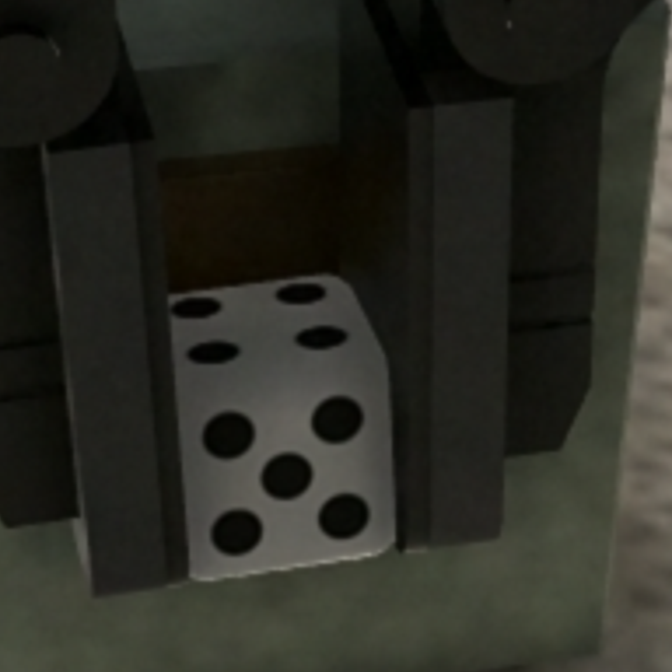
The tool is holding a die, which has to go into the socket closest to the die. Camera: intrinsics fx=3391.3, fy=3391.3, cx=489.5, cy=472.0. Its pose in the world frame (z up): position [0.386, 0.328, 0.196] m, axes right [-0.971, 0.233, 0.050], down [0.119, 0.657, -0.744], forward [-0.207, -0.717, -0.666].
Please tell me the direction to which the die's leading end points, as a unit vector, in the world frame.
[-0.01, -0.97, -0.25]
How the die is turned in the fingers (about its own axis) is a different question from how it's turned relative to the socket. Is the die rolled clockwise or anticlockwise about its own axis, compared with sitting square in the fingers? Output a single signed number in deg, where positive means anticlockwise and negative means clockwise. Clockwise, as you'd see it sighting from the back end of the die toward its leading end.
0
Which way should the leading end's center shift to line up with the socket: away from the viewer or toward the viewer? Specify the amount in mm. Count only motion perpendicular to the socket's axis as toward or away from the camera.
toward, 4.2 mm
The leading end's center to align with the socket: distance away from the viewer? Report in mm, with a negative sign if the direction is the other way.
-4.2
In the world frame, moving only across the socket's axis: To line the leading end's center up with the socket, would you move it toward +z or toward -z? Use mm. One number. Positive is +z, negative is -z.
4.3
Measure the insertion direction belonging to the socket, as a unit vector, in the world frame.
[0.00, -1.00, 0.00]
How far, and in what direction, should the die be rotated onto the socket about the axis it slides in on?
2 degrees clockwise
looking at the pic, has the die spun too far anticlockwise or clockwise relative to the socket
anticlockwise
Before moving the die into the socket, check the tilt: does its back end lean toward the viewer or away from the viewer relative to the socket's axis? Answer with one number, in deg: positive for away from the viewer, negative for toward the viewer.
-14
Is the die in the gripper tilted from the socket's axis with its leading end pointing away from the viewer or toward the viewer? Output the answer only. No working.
away
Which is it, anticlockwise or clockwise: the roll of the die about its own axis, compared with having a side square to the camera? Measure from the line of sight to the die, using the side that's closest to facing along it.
clockwise
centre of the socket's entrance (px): (235, 283)
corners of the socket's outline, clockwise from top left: (95, 187), (373, 159), (365, 372), (101, 402)
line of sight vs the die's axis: 27 degrees
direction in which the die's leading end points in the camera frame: [-0.23, -0.45, 0.86]
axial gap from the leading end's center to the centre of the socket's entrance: 5.4 mm
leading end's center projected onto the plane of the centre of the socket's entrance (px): (233, 330)
